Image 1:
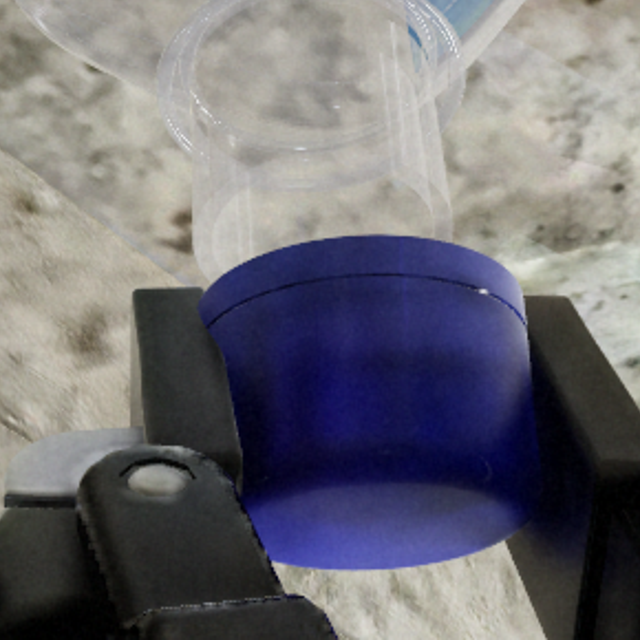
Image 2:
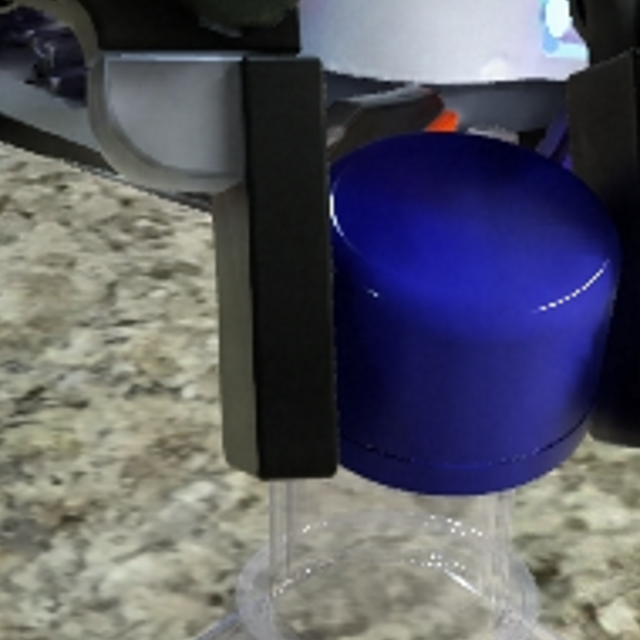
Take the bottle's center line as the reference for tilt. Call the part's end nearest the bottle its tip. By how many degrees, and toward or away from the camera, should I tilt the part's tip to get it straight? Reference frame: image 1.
12 degrees, away from the camera.
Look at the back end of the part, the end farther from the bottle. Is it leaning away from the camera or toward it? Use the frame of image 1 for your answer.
Away
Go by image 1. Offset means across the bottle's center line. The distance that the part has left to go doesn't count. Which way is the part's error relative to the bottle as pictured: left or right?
Right
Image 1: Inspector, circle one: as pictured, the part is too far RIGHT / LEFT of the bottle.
Right
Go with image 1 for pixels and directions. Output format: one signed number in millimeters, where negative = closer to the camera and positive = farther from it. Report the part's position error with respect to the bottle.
3.7
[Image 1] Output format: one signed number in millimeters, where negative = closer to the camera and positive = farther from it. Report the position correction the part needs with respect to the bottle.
-3.7
